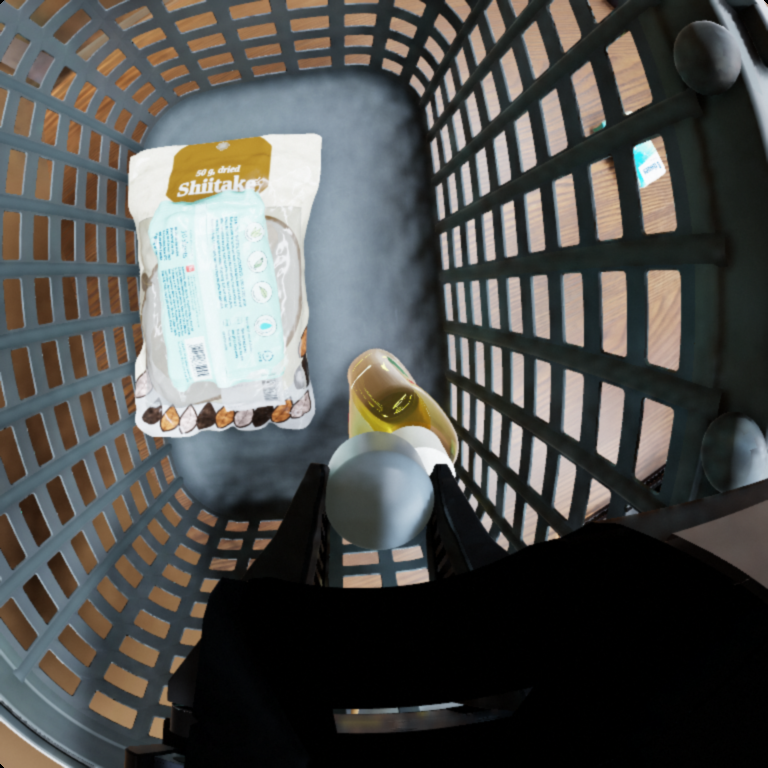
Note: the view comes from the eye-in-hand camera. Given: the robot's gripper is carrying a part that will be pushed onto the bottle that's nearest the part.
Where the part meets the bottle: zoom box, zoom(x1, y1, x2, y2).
zoom(240, 350, 550, 660)
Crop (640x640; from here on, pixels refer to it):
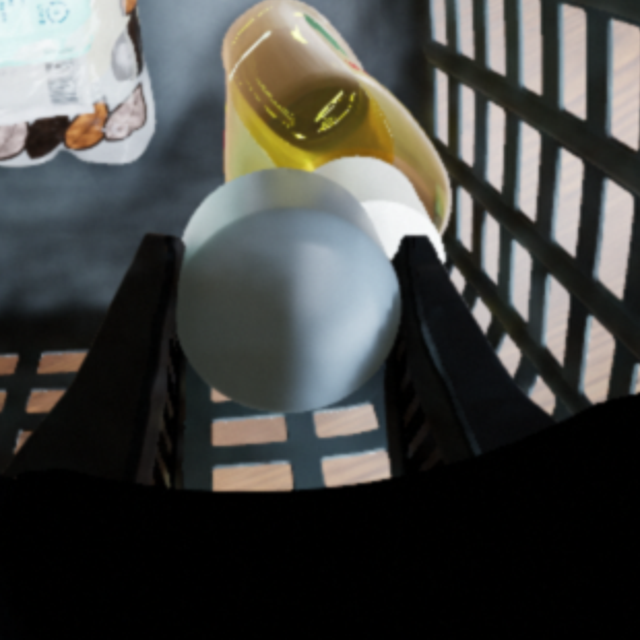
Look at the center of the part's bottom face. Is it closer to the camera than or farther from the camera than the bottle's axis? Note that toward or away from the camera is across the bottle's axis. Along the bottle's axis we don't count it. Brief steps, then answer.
Leading end at (280, 263), bottle at (372, 272)
Gap along the axis ≈ 7.0 mm
Pushed straight on, it lands at (277, 245)
Its miss has a component of 49.7 px closer to the camera
Scale that way ≈ 4.87 px/mm
Offset = 49.7 / 4.87 = 10.2 mm
Final answer: closer
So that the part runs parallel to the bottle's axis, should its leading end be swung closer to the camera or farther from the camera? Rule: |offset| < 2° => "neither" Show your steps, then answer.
If it were straight, the part would be seen about 28° from end-on
It's seen about 23° from end-on
Its back end leans 28 - 23 = 5° closer to the camera, so its leading end points farther from the camera
Final answer: closer
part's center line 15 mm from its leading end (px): (286, 301)
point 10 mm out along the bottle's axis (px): (382, 299)
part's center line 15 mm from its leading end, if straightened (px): (286, 309)
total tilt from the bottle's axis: 5°
